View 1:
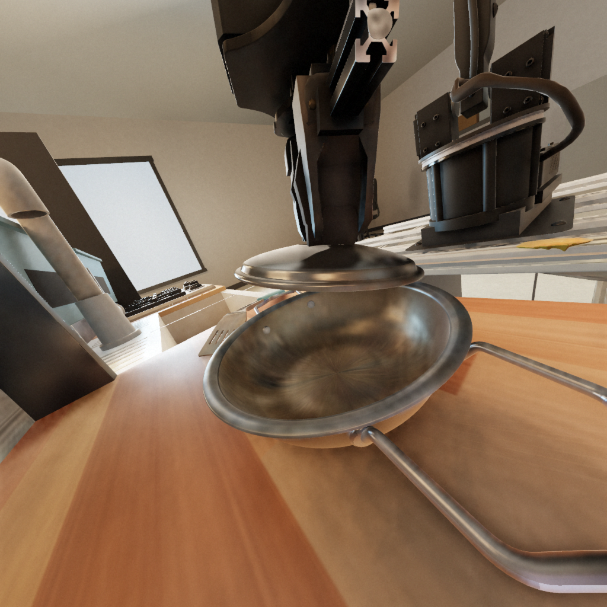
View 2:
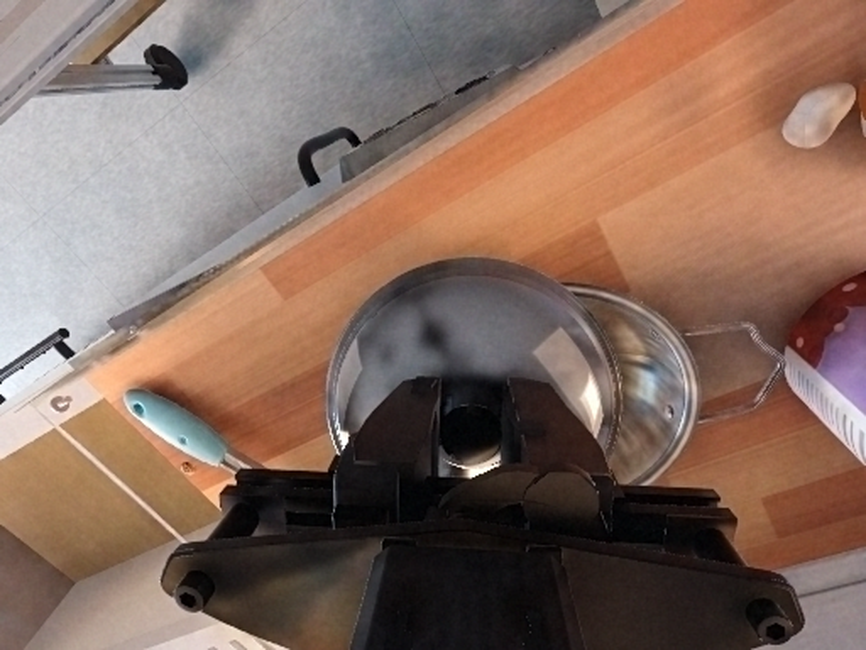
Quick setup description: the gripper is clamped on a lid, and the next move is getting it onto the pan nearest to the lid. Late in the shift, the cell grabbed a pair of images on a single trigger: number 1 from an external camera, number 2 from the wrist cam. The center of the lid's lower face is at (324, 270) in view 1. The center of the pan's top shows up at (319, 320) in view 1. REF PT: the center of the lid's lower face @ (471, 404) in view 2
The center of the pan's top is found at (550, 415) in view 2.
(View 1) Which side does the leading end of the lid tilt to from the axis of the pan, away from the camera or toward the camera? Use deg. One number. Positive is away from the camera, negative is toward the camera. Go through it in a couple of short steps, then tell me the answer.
If it were straight, the lid would be seen about 78° from end-on
It's seen about 81° from end-on
Its back end leans 81 - 78 = 3° away from the camera, so its leading end points toward the camera
Answer: -3
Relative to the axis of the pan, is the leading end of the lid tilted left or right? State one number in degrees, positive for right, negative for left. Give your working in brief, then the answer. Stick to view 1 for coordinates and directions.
Leading end at (324, 270)
10 mm back along its center line: (324, 251)
If it were straight, that would be at (319, 251)
The difference has a component of 5.5 px right
At about 1.96 px/mm, that's 5.5 / 1.96 = 2.8 mm
Its back end leans asin(2.8 / 10) = 16° that way, so its leading end points left
Answer: -16
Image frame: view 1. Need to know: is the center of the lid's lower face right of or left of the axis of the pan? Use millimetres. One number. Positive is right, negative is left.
8.6
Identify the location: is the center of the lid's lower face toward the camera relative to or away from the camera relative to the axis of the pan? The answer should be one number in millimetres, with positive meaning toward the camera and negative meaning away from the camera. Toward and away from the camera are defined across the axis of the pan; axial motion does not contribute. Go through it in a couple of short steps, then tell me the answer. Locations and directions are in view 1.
View 1: leading end at (324, 270), pan at (319, 320)
View 2: leading end at (471, 404), pan at (550, 415)
Let g be the gap along the axis, d the offset away from view 1's camera, and s the offset to the right in view 1
s ≈ 8.6 mm
In view 1 it looks 24.4 mm out along the axis: 0.9 g + 0.43 d - 0.02 s = 24.4
In view 2 it looks -23.1 mm across the axis (right is positive): -0.92 d + 0.39 s = -23.1
Solving: g = 13.6 mm, d = 28.8 mm
Answer: -28.8
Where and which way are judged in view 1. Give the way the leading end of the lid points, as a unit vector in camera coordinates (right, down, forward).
[0.02, 0.95, 0.31]
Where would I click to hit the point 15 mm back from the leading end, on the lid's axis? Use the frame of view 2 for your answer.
(471, 423)
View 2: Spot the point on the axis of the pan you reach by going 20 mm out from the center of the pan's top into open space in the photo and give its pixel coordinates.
(558, 455)
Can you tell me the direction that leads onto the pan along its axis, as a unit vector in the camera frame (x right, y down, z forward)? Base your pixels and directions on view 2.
[0.09, -0.45, 0.89]
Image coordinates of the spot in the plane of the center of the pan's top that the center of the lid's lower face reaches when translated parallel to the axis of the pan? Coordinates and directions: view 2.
(471, 380)
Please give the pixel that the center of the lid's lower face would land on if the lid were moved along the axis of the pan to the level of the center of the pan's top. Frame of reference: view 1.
(331, 293)
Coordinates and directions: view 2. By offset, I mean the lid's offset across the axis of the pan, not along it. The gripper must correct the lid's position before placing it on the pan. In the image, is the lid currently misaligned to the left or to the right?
To the left
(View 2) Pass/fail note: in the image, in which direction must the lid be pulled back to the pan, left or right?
Right
